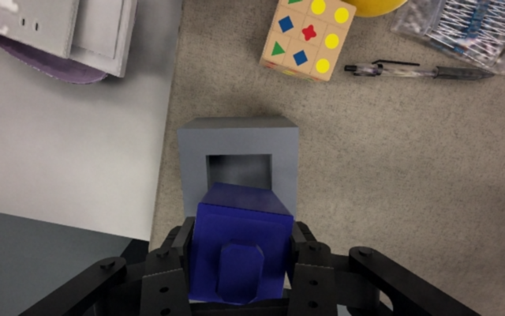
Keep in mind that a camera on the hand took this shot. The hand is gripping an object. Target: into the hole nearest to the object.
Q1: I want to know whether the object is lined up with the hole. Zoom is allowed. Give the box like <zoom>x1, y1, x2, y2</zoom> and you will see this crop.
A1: <zoom>120, 76, 360, 316</zoom>
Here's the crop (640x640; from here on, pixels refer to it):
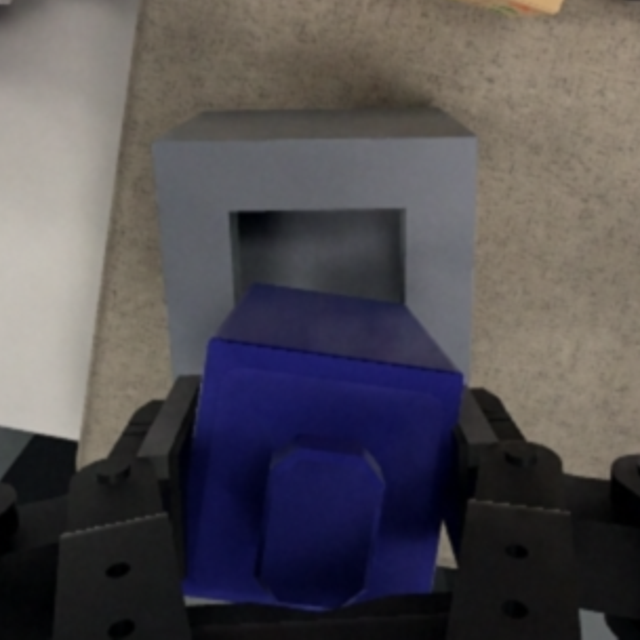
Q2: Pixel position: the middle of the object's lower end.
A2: (317, 370)
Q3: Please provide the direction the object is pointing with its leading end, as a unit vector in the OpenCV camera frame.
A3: [-0.05, -0.03, 1.00]
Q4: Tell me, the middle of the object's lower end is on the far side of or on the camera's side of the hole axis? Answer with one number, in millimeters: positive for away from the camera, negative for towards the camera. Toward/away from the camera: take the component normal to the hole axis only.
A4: +19.6
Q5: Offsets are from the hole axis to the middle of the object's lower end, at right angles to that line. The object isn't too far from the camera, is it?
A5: Yes, it is.
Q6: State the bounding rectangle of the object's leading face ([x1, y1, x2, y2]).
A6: [227, 281, 407, 458]
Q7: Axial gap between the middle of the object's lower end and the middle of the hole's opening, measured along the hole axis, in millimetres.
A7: 9.5 mm
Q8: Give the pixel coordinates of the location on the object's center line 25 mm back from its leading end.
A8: (318, 396)
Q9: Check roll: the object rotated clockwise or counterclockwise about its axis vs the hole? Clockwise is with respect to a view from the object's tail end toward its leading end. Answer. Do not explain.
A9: Clockwise
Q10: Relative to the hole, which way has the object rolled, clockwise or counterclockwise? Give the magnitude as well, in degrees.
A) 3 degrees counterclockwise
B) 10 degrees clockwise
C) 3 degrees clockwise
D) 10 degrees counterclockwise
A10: B
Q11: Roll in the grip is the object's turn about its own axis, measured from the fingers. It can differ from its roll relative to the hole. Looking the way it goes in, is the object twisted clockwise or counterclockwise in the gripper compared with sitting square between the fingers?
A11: It's twisted clockwise in the gripper.
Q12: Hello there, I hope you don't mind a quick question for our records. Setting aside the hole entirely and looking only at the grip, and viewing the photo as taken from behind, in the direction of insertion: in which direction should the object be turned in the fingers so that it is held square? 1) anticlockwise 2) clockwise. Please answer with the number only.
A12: 1
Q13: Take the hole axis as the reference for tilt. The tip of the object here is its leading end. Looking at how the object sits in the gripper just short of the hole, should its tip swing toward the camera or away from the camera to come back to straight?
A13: Its tip should swing 14° toward the camera.
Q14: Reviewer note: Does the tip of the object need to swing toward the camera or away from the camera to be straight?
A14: The tip needs to swing 14° toward the camera.
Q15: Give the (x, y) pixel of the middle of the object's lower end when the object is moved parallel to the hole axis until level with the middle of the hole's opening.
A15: (318, 355)
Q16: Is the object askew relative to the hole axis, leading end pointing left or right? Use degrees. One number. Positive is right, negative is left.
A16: -1
